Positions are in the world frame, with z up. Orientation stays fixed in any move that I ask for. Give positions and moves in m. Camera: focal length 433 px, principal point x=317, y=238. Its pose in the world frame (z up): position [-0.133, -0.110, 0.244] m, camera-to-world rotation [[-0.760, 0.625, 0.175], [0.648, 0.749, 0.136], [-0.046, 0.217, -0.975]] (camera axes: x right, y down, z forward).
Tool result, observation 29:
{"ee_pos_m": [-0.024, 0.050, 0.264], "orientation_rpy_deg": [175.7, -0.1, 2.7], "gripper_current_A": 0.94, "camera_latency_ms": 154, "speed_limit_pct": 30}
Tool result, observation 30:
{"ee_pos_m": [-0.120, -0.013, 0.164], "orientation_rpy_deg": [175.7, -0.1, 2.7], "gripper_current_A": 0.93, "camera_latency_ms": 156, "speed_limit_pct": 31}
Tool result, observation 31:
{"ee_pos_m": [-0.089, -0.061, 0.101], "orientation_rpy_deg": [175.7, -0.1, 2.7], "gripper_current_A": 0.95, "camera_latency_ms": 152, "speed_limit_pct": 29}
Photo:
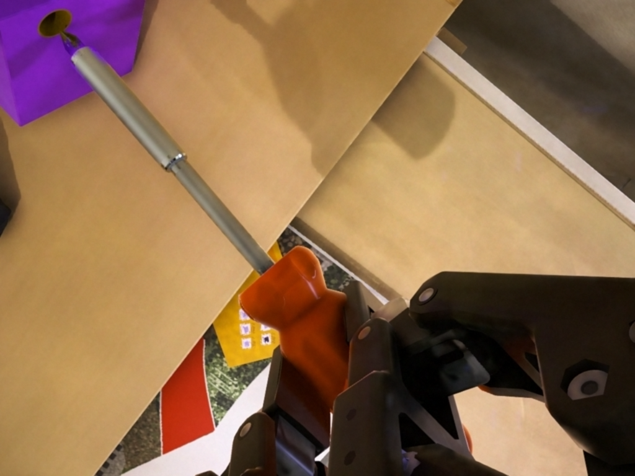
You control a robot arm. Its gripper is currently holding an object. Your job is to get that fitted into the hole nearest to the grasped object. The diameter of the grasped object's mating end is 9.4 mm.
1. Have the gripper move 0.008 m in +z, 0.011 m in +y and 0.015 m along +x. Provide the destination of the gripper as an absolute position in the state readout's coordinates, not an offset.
[-0.074, -0.050, 0.109]
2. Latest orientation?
[175.7, -0.1, 2.7]
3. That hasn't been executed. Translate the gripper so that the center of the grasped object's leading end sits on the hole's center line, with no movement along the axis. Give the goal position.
[-0.090, -0.061, 0.104]
